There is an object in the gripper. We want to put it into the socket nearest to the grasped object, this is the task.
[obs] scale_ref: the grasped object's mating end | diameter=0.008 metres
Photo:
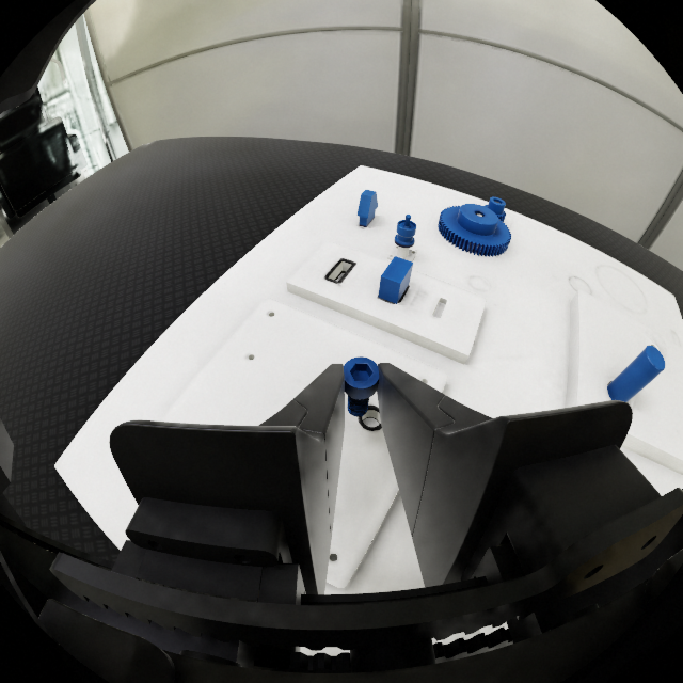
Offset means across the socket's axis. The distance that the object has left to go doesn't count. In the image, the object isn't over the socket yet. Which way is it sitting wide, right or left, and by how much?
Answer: Left, 6.7 mm
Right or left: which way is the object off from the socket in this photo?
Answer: It's off to the left.
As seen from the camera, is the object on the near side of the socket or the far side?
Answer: near
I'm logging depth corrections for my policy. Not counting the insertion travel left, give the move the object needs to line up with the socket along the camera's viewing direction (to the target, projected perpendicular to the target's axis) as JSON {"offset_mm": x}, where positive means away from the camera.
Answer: {"offset_mm": 3.6}
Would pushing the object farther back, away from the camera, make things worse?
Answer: No
